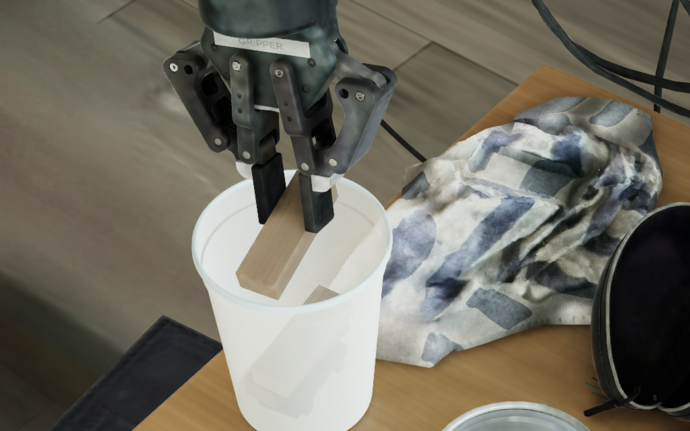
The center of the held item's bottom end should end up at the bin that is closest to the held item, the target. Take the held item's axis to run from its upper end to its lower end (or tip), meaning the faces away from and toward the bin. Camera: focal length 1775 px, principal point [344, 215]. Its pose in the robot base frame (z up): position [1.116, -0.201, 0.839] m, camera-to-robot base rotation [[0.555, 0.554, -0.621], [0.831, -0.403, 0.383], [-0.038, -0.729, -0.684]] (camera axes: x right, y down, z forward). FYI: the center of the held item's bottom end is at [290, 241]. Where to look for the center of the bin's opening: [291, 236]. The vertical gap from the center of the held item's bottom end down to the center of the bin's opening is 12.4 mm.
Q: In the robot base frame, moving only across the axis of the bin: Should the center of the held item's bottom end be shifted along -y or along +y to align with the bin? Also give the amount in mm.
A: 9.2 mm +y
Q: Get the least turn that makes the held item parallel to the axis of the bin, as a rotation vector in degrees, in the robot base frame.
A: [-12, -7, 0]
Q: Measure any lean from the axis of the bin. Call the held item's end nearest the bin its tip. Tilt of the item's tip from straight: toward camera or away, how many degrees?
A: Away, 12°
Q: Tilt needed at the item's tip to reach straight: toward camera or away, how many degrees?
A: Toward, 12°
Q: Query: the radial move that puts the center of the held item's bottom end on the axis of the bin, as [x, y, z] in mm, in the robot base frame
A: [-14.1, 9.2, 0.0]
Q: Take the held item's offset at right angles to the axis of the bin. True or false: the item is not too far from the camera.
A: True
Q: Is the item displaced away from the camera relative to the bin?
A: No
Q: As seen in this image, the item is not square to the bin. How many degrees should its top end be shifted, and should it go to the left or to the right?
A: 7 degrees, to the right
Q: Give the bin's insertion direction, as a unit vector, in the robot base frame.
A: [0.00, 0.00, -1.00]
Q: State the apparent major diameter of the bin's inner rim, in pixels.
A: 192
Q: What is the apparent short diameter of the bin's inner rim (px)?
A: 133
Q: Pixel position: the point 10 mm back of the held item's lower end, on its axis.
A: [287, 231]
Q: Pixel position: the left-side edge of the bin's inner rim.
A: [195, 244]
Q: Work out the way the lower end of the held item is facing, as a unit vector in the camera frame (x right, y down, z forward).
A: [0.15, 0.56, 0.82]
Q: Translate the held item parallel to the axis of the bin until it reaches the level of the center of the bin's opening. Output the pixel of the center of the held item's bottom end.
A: [291, 257]
